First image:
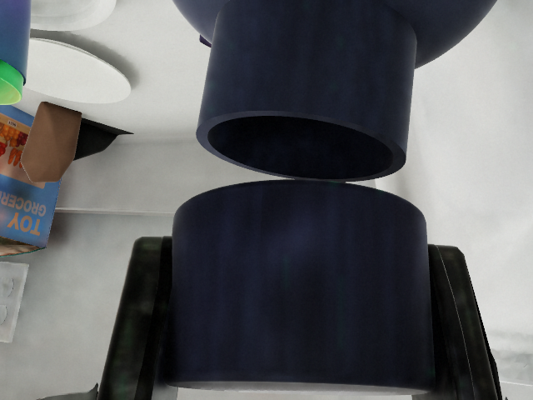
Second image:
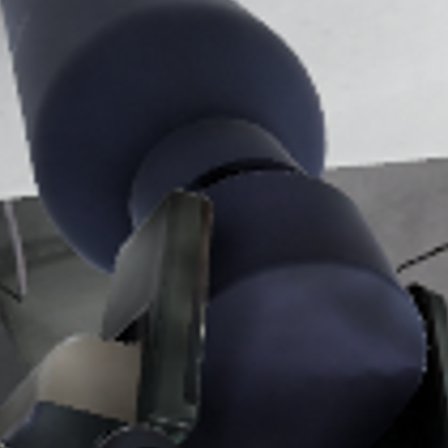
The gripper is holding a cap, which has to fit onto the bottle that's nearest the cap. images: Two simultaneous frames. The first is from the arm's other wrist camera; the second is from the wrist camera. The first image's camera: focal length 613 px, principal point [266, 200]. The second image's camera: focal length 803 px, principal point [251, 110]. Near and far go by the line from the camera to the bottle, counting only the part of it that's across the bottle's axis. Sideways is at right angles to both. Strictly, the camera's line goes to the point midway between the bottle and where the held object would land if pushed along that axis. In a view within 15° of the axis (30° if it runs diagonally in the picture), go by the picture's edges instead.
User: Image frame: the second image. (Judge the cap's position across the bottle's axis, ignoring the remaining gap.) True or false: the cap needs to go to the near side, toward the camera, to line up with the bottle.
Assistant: False
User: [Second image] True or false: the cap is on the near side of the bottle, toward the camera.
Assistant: True
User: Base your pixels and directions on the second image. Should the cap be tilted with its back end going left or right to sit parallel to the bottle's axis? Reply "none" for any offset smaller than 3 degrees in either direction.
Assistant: right
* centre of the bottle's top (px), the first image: [299, 151]
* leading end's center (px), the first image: [298, 222]
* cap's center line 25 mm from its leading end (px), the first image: [296, 373]
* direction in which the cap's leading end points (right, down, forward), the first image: [0.03, -0.94, 0.33]
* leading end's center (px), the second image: [260, 271]
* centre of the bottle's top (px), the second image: [243, 244]
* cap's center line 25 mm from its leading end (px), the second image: [291, 368]
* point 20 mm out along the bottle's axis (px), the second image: [279, 302]
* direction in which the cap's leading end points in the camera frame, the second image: [-0.18, -0.41, 0.90]
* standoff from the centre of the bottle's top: 12.3 mm
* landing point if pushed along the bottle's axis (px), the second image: [239, 237]
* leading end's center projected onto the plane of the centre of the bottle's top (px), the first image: [307, 154]
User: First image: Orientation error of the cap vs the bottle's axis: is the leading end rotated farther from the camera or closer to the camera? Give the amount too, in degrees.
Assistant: farther, 6.2 degrees
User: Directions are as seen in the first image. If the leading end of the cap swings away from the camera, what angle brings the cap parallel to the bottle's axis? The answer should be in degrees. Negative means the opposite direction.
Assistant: -6.2
